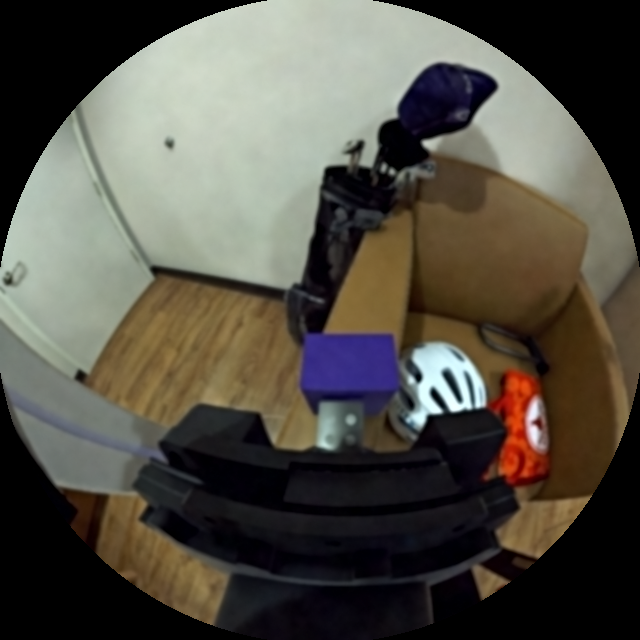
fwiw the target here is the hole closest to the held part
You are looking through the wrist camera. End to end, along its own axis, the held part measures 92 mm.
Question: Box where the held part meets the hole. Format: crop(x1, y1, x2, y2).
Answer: crop(290, 370, 390, 470)
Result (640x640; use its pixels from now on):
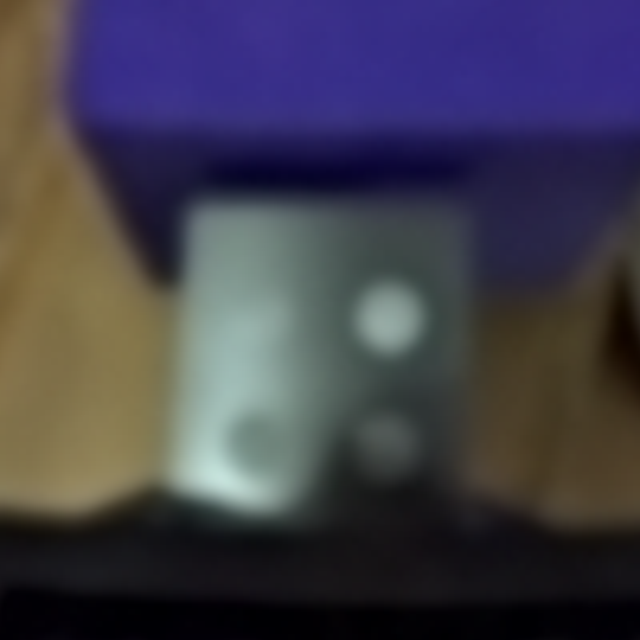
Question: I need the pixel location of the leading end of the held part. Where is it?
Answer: [329, 208]
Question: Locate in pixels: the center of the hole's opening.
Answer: [337, 171]
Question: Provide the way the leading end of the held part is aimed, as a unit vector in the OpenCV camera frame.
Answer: [0.06, -0.80, 0.59]
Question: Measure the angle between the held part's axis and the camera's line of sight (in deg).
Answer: 74.7 degrees
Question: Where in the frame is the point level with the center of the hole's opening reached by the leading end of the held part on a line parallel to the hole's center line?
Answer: [330, 161]
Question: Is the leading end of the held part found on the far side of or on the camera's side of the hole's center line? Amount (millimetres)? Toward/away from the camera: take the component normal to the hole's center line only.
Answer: Unclear from this view: somewhere between 6 mm to the camera's side and 6 mm to the far side. I'd look again from closer, or from another side.
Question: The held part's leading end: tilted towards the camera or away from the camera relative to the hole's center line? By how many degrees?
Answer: away, 0.3 degrees
